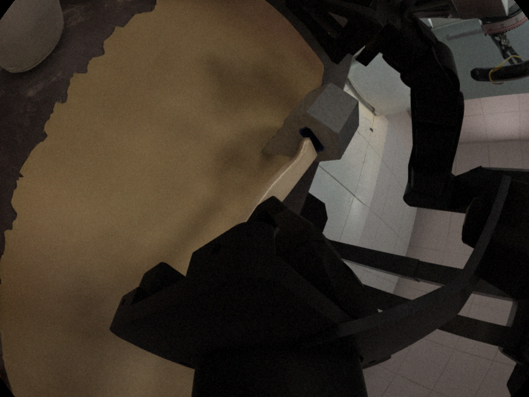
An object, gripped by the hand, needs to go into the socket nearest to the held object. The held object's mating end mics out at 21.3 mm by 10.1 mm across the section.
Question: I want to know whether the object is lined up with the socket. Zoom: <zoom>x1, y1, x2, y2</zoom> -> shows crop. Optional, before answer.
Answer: <zoom>250, 100, 360, 210</zoom>
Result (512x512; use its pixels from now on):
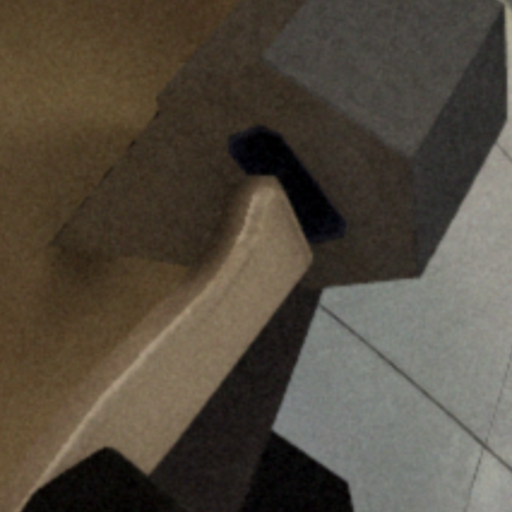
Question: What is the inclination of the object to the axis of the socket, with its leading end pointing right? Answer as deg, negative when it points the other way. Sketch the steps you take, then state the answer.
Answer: Leading end at (282, 214)
50 mm back along its center line: (106, 429)
If it were straight, that would be at (125, 437)
The difference has a component of 20.2 px left
At about 6.6 px/mm, that's 20.2 / 6.6 = 3.1 mm
Its back end leans asin(3.1 / 50) = 4° that way, so its leading end points right
Final answer: +4
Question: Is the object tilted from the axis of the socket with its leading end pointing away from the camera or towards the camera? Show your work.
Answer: If it were straight, the object would be seen about 54° from end-on
It's seen about 57° from end-on
Its back end leans 57 - 54 = 3° away from the camera, so its leading end points towards the camera
Final answer: towards
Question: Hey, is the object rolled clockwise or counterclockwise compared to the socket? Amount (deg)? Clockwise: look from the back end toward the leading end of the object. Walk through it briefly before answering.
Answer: Across its leading end, its midline runs from (262, 169) to (301, 256)
Matched to the socket, that would run from (250, 170) to (313, 256)
So it's rolled about 17° clockwise
Final answer: clockwise, 17 degrees
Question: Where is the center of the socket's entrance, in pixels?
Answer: (287, 187)
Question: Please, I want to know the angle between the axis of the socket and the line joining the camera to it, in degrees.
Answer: 53 degrees
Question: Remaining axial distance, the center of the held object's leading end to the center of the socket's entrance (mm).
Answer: 5.4 mm
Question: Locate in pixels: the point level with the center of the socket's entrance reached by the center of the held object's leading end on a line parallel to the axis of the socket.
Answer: (296, 193)
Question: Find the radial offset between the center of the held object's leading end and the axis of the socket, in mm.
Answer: 2.1 mm
